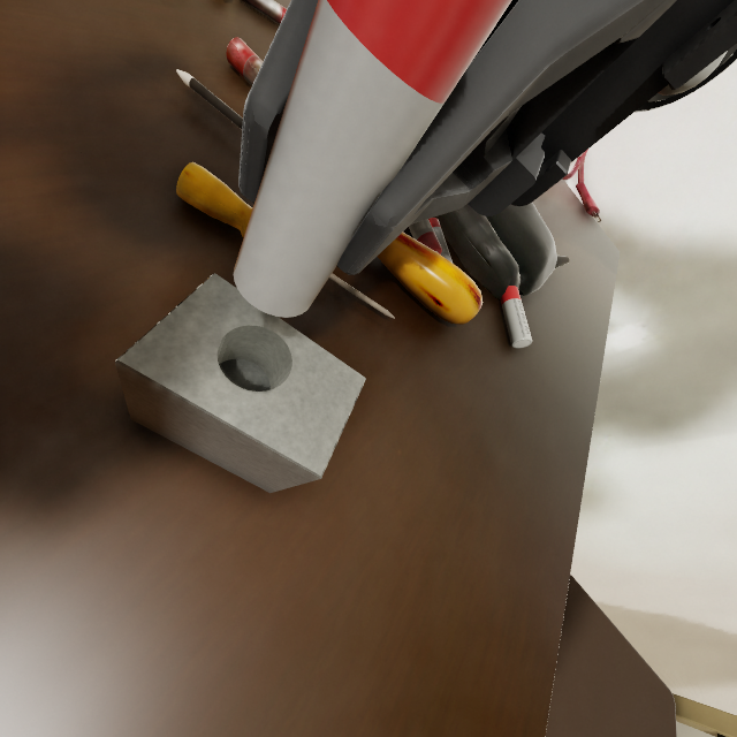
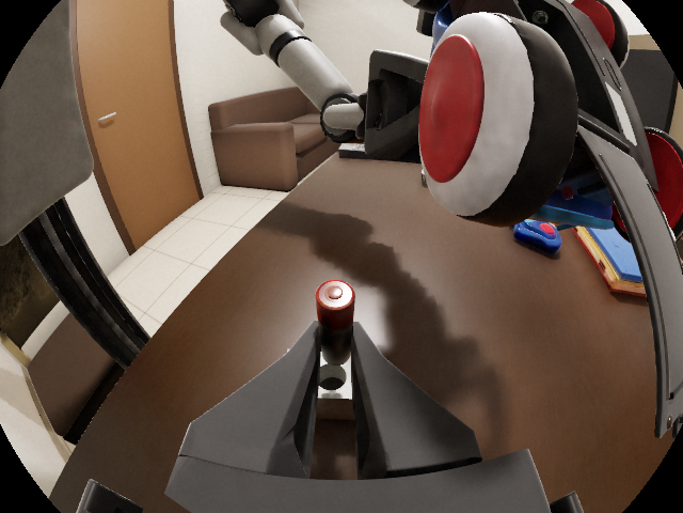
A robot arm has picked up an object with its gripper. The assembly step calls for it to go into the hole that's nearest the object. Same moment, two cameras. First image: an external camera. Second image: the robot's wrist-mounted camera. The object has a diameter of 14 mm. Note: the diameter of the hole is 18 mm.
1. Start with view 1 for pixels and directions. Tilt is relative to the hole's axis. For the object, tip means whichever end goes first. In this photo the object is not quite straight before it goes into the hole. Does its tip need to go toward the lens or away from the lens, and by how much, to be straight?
Away from the lens, 4.4°

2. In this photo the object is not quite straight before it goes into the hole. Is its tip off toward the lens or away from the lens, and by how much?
Toward the lens, 4.4°

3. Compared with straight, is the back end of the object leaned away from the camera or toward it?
Away from the camera

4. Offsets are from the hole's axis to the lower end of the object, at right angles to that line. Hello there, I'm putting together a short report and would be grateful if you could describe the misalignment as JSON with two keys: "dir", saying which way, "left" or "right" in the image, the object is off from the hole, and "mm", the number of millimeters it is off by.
{"dir": "left", "mm": 3.5}
